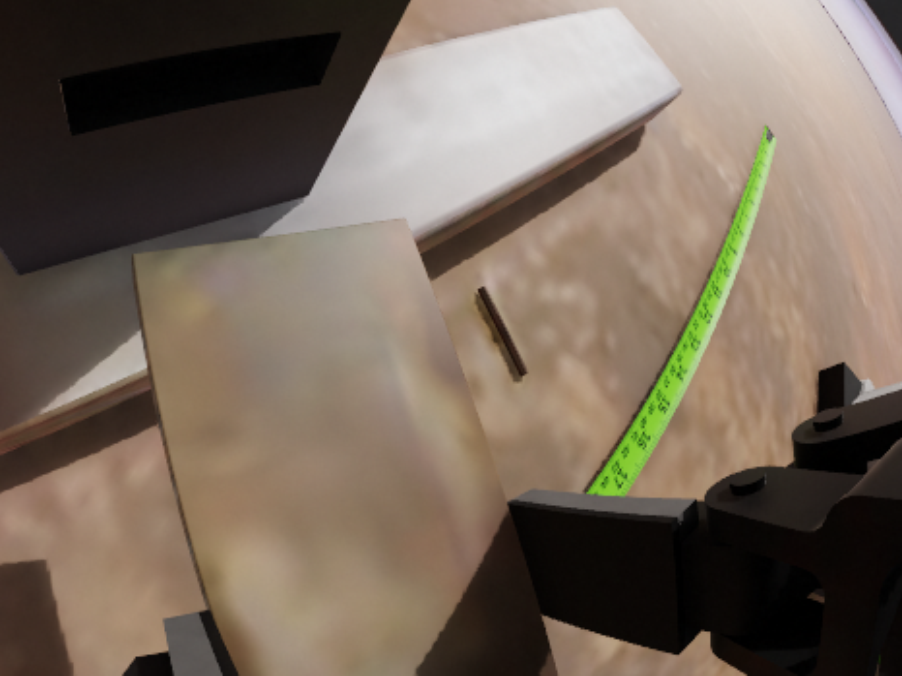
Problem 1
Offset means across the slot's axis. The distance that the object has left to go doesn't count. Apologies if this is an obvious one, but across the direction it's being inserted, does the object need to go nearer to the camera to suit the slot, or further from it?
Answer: nearer

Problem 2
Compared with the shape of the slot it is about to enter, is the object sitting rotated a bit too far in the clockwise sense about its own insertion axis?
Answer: Yes

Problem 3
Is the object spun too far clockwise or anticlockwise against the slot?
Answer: clockwise

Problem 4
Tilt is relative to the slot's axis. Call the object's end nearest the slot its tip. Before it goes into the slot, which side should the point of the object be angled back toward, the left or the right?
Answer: It should be angled back toward the left.

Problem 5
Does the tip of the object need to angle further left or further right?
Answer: Further left

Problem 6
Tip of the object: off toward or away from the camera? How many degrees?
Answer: Away, 6°

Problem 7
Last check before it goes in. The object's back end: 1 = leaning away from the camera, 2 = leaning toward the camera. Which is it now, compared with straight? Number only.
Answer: 2
